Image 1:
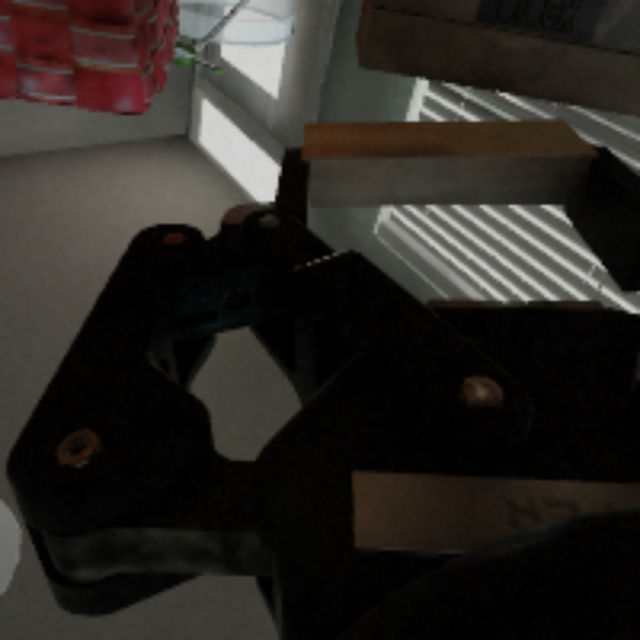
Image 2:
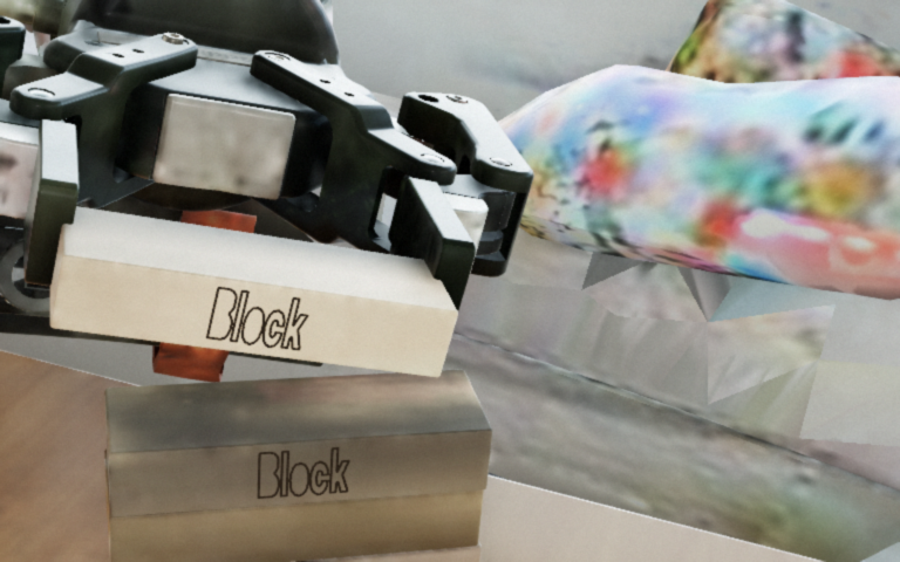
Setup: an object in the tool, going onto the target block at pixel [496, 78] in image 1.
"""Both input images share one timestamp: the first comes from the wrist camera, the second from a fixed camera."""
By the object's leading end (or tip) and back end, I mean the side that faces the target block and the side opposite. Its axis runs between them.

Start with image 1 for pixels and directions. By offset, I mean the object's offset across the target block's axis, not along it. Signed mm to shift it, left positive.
-8.9 mm
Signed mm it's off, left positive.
8.9 mm
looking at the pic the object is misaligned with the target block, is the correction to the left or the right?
to the right
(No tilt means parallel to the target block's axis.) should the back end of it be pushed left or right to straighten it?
left
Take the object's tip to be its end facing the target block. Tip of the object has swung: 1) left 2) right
1
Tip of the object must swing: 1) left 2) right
2
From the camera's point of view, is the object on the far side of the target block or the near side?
The near side
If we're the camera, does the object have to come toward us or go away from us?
away from us
